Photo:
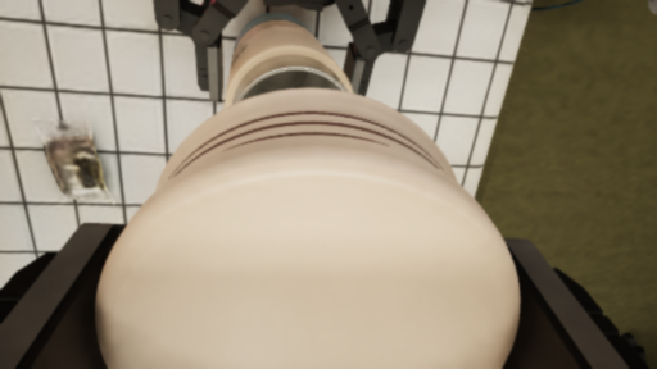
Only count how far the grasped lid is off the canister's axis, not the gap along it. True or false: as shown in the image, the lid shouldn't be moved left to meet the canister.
True
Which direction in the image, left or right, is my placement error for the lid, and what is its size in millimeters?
Left, 3 mm
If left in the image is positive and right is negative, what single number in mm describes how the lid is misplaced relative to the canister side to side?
+3 mm
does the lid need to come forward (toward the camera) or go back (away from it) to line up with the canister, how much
back, 15 mm
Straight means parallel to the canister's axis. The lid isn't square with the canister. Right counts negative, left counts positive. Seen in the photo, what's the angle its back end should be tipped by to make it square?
-6°
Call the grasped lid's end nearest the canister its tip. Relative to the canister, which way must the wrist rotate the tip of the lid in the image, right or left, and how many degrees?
Left, 6 degrees
